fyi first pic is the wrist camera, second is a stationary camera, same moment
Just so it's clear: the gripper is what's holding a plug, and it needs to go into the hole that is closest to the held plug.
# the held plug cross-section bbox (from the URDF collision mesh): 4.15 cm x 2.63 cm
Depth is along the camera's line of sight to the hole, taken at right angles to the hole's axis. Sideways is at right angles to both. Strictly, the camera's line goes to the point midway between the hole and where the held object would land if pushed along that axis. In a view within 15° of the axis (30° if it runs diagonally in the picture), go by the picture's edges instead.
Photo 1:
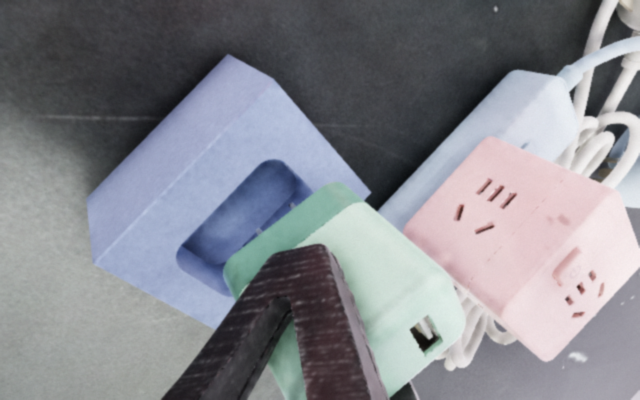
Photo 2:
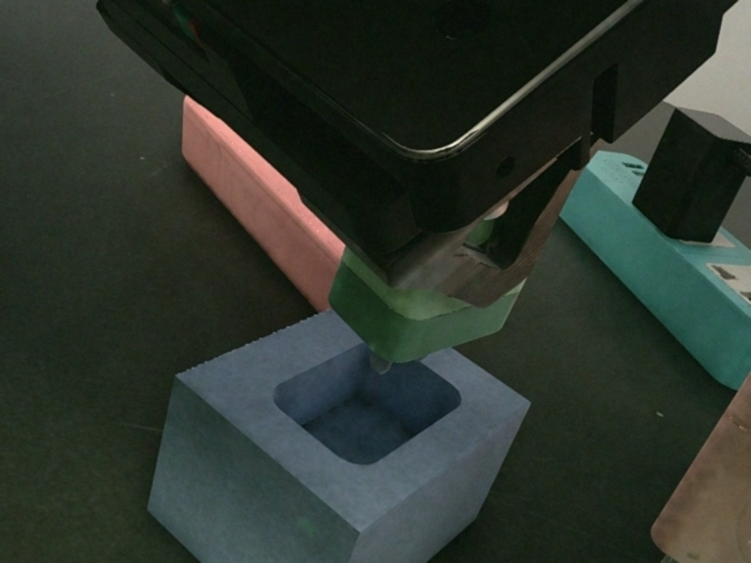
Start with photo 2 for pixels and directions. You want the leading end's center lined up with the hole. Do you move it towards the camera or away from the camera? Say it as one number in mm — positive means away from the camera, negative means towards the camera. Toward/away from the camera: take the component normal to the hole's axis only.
-7.9
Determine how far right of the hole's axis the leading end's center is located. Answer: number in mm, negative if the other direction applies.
2.8
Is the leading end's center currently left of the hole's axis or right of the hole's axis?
Right
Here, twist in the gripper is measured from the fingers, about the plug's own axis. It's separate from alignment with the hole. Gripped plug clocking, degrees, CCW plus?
-2°
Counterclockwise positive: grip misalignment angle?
-2°
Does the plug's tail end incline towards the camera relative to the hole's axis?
Yes
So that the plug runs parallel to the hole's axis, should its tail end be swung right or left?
Left
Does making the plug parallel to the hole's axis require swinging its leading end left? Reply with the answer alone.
No
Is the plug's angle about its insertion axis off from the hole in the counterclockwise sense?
No.
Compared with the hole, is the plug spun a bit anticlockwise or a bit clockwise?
clockwise
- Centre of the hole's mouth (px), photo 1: (253,231)
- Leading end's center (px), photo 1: (276,219)
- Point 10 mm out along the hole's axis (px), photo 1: (264,247)
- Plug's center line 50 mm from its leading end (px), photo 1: (363,329)
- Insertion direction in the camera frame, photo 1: [-0.45, -0.41, 0.79]
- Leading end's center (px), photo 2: (395,363)
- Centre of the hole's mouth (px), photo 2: (371,395)
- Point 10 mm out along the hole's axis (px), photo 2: (382,363)
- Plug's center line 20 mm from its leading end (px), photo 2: (422,299)
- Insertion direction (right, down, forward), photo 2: [-0.27, 0.82, 0.50]
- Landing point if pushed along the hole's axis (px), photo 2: (388,381)
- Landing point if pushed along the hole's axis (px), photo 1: (269,211)
